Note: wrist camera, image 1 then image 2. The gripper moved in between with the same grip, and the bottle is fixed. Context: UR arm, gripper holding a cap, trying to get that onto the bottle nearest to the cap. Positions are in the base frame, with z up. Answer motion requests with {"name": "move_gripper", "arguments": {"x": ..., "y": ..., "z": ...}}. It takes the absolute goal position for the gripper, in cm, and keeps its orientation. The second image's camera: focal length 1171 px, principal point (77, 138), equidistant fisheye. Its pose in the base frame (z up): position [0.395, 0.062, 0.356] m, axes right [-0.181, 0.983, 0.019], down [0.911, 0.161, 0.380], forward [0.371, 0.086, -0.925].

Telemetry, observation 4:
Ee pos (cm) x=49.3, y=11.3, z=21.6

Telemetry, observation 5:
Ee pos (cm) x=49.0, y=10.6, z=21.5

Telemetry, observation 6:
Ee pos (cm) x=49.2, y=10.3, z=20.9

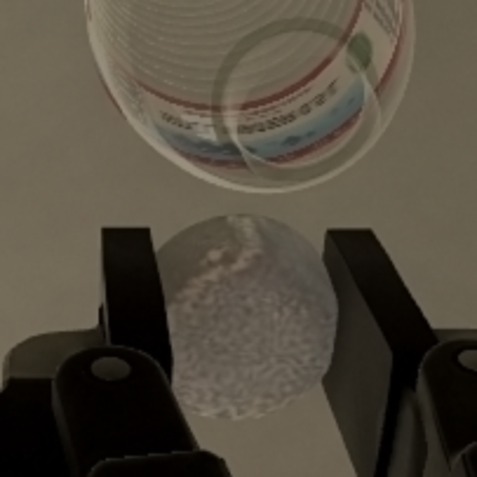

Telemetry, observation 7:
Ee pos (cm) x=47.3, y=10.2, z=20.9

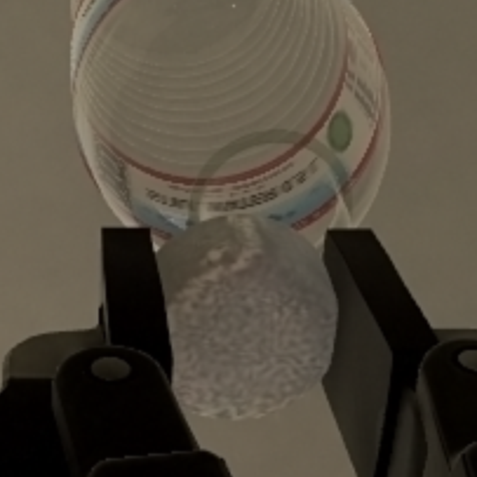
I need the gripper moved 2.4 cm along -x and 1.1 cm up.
{"name": "move_gripper", "arguments": {"x": 44.9, "y": 10.2, "z": 22.0}}
